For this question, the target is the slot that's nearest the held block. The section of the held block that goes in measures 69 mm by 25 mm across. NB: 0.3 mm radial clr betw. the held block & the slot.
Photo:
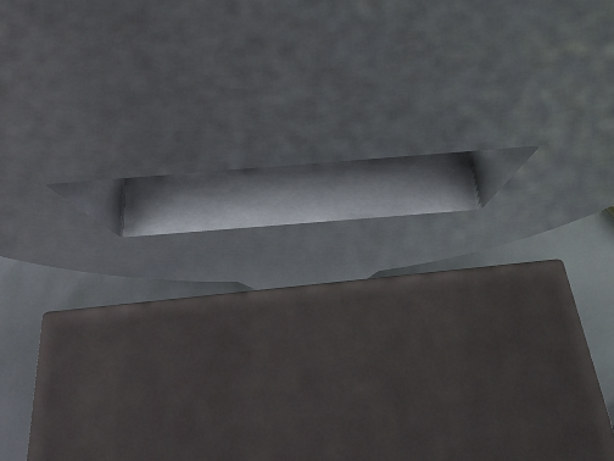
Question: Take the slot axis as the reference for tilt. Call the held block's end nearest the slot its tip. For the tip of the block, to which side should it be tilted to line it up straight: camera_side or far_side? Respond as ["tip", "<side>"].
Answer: ["tip", "camera_side"]

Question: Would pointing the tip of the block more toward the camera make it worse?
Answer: No

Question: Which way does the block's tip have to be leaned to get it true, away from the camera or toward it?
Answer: Toward
